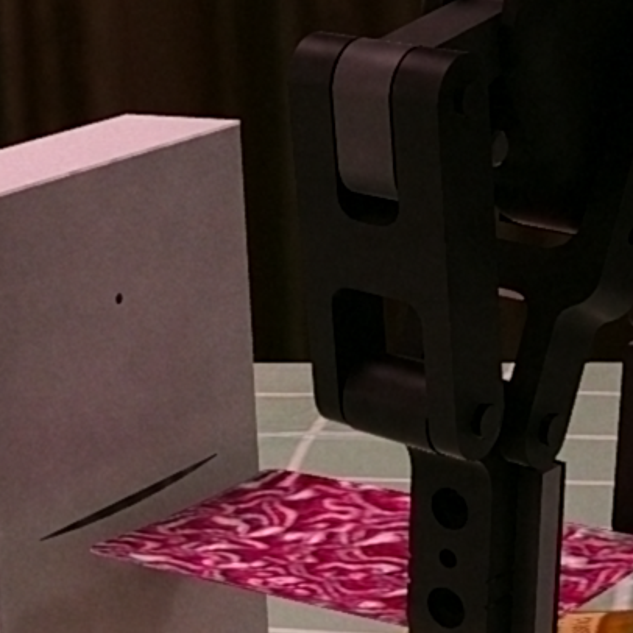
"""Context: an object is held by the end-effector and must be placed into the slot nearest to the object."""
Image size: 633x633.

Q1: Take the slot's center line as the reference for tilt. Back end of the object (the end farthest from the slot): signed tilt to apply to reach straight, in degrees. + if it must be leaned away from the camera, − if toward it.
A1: 3°

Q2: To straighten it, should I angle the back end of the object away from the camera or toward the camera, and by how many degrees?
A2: Away from the camera, 3 degrees
